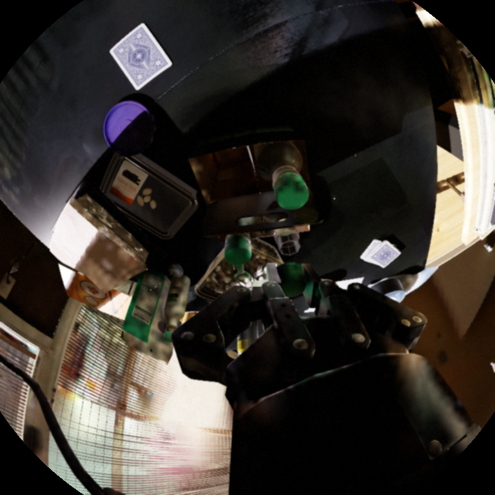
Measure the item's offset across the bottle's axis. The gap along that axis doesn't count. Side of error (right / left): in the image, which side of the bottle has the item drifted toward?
Left

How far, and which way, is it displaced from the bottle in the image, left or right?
4.9 mm left

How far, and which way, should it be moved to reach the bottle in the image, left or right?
4.9 mm right
